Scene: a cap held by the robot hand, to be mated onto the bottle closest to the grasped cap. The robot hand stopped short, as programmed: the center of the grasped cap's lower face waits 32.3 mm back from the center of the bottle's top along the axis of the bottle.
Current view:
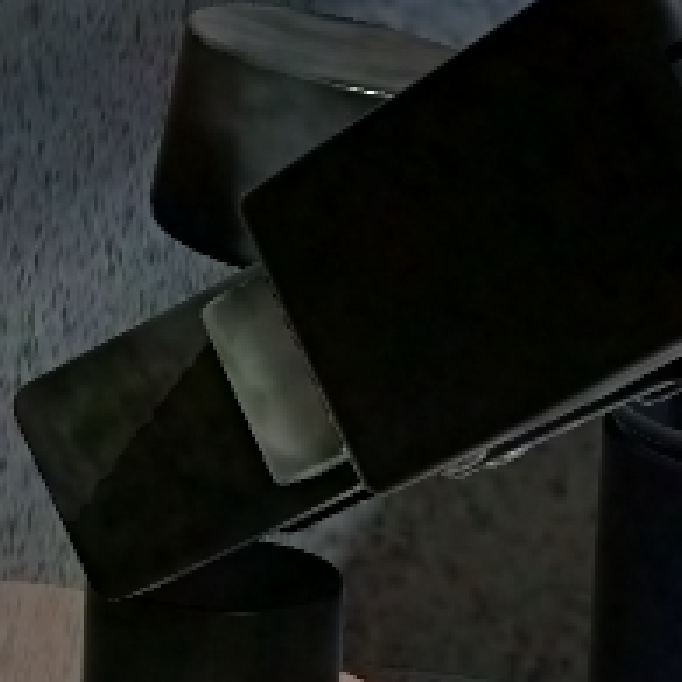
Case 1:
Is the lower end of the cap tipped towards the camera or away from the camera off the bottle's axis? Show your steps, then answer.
If it were straight, the cap would be seen about 78° from end-on
It's seen about 76° from end-on
Its rear end leans 78 - 76 = 2° towards the camera, so its lower end points away from the camera
Answer: away
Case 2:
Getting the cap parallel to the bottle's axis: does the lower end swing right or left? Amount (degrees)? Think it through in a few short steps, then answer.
Lower end at [305, 247]
10 mm back along its center line: [328, 143]
If it were straight, that would be at [310, 140]
The difference has a component of 17.9 px right
At about 10.91 px/mm, that's 17.9 / 10.91 = 1.6 mm
Its rear end leans asin(1.6 / 10) = 9° that way, so its lower end points left
Answer: right, 9 degrees
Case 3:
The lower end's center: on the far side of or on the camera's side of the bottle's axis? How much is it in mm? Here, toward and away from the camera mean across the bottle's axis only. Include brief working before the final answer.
Lower end at [305, 247], bottle at [215, 570]
Gap along the axis ≈ 32.3 mm
Pushed straight on, it lands at [289, 581]
Its miss has a component of 7.1 px towards the camera
Scale that way ≈ 3.07 px/mm
Offset = 7.1 / 3.07 = 2.3 mm
Answer: camera's side, 2.3 mm
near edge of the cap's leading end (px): [304, 288]
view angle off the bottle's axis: 73 degrees
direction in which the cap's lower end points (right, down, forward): [-0.19, 0.94, 0.28]
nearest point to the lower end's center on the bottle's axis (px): [229, 238]
